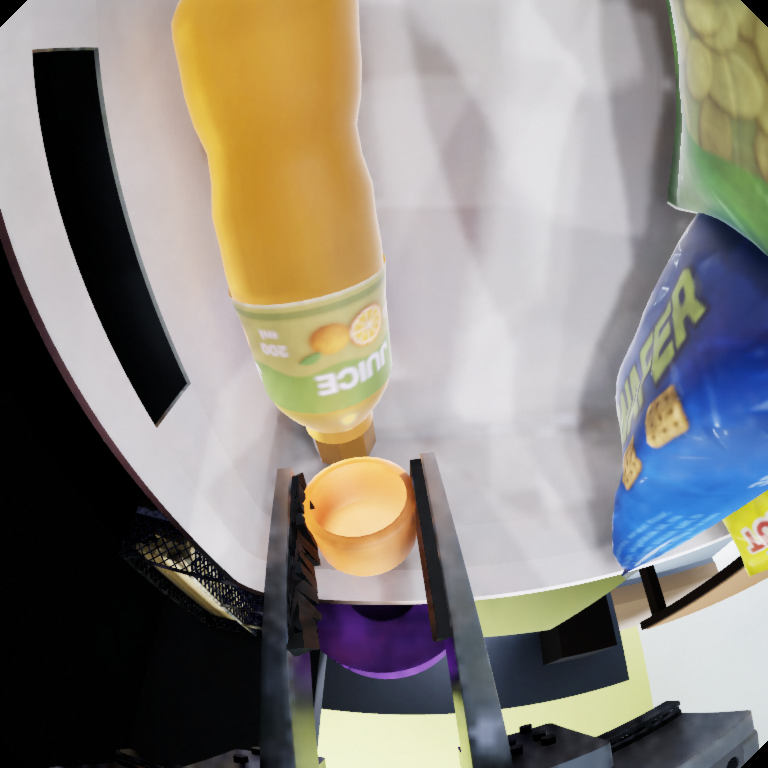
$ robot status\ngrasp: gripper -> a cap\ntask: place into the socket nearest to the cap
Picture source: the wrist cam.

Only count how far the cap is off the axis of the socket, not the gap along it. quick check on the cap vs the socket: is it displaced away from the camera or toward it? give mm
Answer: toward the camera, 2.3 mm

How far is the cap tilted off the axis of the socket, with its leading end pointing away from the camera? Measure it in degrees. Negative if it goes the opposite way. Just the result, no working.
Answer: -7

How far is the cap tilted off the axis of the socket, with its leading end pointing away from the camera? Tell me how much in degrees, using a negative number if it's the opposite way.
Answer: -7

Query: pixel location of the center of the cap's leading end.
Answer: [367, 535]

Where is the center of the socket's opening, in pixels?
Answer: [382, 586]

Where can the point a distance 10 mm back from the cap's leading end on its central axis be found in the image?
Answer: [362, 516]

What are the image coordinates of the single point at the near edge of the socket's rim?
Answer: [391, 619]

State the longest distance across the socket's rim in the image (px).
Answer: 74

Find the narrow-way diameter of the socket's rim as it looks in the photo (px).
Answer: 66

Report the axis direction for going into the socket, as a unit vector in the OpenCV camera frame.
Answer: [0.08, 0.78, 0.62]

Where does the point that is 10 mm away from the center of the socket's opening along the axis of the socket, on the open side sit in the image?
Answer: [380, 578]

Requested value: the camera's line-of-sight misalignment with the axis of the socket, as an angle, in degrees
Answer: 20

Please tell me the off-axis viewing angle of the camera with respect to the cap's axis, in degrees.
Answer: 35

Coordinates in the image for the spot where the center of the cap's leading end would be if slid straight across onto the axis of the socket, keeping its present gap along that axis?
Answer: [367, 529]

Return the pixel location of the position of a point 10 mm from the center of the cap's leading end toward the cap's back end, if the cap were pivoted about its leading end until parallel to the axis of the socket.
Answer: [363, 519]

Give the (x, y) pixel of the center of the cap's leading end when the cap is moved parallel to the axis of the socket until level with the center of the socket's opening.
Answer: [382, 591]
